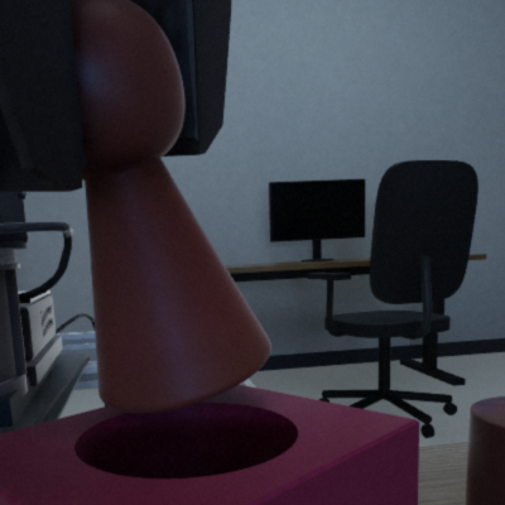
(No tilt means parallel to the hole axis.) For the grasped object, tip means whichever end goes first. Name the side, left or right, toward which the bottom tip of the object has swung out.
right
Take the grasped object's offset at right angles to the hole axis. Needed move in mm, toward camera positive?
20 mm
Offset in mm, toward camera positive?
-20 mm
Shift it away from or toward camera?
Toward
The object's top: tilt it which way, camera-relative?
Away from the camera.
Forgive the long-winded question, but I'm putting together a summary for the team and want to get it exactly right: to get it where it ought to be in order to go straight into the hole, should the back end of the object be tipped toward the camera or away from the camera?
Away
